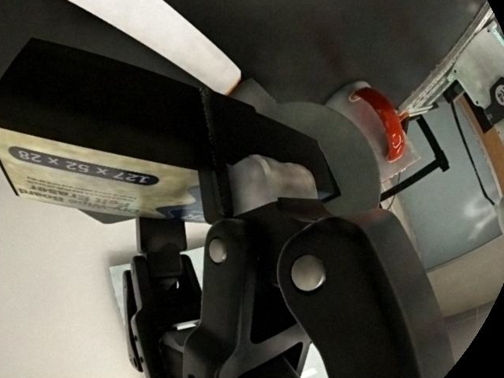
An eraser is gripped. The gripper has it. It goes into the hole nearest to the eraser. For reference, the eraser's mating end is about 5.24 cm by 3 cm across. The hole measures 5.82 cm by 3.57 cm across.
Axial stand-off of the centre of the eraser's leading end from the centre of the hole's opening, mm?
Hard to tell from nearly end-on: probably 12 to 27 mm. A side view would help.
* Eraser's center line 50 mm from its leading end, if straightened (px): (256, 175)
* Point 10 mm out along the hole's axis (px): (284, 187)
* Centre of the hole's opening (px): (288, 188)

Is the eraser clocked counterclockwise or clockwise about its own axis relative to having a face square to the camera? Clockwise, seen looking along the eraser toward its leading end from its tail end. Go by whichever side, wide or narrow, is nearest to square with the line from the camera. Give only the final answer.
Counterclockwise
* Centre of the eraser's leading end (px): (287, 186)

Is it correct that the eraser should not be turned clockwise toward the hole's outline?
Yes

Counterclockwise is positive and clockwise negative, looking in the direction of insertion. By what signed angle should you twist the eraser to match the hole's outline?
+4°

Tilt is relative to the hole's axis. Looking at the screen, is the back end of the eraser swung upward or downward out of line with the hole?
upward

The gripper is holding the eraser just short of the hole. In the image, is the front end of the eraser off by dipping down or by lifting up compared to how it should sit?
down
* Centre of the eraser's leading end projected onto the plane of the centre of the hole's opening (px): (292, 188)

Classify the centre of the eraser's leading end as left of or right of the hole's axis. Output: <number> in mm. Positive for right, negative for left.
2.7

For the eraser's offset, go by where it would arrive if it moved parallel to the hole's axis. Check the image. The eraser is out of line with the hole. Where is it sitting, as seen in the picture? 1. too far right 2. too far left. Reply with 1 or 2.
1

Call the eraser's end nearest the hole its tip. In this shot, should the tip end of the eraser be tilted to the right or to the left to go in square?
It should be tilted to the left.

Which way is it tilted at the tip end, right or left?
right
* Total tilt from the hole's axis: 25°
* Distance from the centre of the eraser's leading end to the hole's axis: 2.8 mm
